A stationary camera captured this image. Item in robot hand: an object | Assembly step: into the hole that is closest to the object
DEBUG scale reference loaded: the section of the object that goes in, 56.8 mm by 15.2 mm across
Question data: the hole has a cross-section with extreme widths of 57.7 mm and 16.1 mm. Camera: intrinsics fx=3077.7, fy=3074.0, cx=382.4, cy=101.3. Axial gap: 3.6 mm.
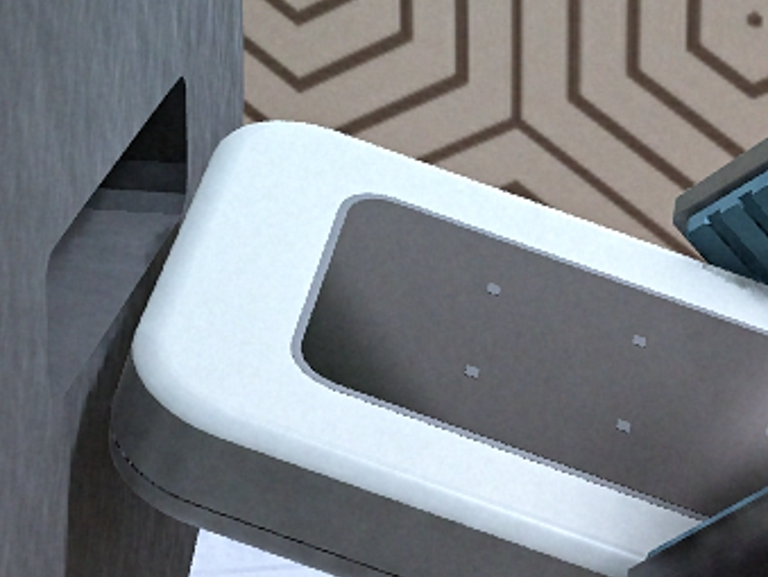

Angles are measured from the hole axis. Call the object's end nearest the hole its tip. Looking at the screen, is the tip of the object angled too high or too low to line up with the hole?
Too high
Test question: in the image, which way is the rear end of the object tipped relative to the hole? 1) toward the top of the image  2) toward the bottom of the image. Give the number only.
2
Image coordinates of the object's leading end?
[161, 277]
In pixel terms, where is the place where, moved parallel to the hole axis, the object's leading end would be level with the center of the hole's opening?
[127, 275]
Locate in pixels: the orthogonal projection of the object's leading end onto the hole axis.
[157, 231]
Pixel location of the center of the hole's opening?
[123, 229]
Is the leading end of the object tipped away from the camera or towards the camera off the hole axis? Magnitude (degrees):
10.0° towards
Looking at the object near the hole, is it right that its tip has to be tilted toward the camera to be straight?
No
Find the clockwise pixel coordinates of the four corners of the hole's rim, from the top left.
[186, 67], [188, 204], [49, 418], [44, 258]
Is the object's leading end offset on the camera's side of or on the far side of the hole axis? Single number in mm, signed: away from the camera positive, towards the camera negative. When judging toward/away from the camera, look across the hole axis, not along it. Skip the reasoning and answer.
+3.3
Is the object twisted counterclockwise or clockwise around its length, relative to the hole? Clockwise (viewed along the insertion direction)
Counterclockwise
